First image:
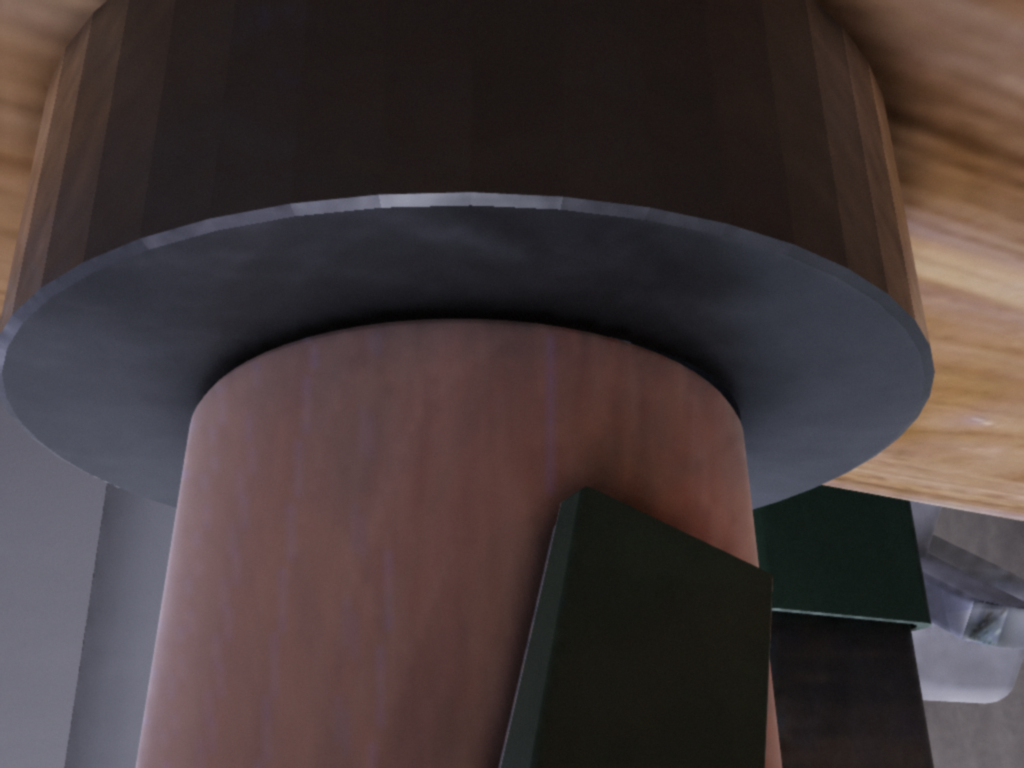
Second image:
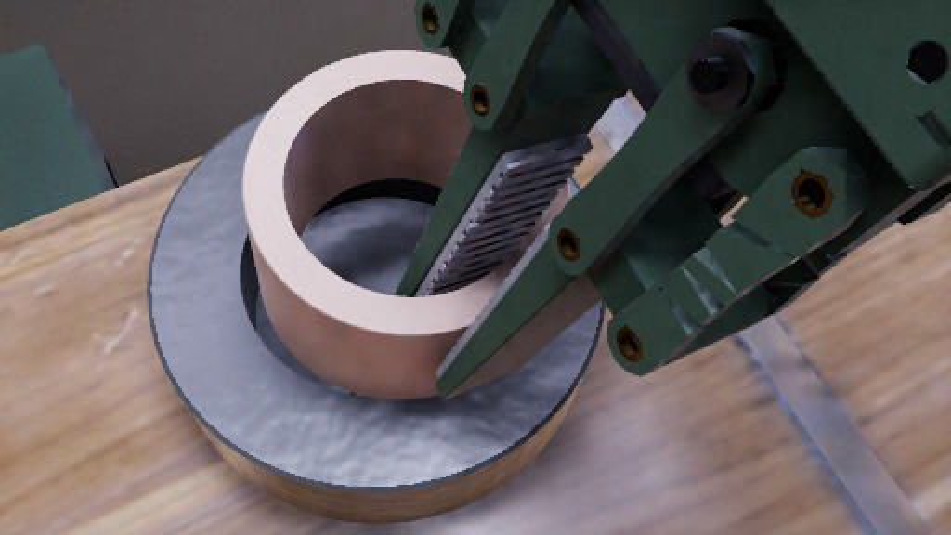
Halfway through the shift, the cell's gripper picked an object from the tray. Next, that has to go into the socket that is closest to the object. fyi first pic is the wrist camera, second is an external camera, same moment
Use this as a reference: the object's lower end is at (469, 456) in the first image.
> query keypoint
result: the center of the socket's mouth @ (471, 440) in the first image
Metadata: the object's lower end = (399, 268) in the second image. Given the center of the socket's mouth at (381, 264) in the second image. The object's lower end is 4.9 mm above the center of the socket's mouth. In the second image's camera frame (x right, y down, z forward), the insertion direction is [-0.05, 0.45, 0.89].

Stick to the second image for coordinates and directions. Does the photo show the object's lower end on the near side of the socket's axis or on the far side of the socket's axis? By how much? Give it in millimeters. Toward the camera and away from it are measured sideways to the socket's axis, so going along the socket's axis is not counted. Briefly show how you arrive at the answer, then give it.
The second image: leading end at (399, 268), socket at (381, 264)
The first image: leading end at (469, 456), socket at (471, 440)
Let g be the gap along the axis, d the offset away from the second image's camera, and s the offset to the right in the second image
s ≈ 5.3 mm
In the second image it looks -1.8 mm out along the axis: 0.46 g + 0.89 d - 0.02 s = -1.8
In the first image it looks 2.2 mm out along the axis: 0.94 g + 0.23 d - 0.25 s = 2.2
Solving: g = 4.8 mm, d = -4.4 mm
So: near side, 4.4 mm
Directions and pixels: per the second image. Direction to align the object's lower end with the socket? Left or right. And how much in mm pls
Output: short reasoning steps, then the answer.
Leading end at (399, 268), socket at (381, 264)
Gap along the axis ≈ 4.9 mm
Pushed straight in, it lands at (399, 276)
Its miss has a component of 18.1 px right
Scale that way ≈ 3.41 px/mm
Offset = 18.1 / 3.41 = 5.3 mm
So: left, 5.3 mm
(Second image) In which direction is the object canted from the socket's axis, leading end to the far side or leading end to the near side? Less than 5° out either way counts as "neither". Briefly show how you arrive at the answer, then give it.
Leading end at (399, 268)
50 mm back along its center line: (409, 182)
If it were straight, that would be at (395, 175)
The difference has a component of 7.3 px to the near side
At about 3.53 px/mm, that's 7.3 / 3.53 = 2.1 mm
Its rear end leans asin(2.1 / 50) = 2° that way, so its leading end points to the far side
So: neither
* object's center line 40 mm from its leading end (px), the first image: (463, 741)
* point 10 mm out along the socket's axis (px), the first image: (470, 503)
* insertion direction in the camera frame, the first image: [-0.01, -0.92, 0.39]
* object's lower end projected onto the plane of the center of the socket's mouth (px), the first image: (469, 424)
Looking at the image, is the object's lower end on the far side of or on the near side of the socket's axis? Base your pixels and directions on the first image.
near side
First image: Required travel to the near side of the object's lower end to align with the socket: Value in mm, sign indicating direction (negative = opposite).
-6.9
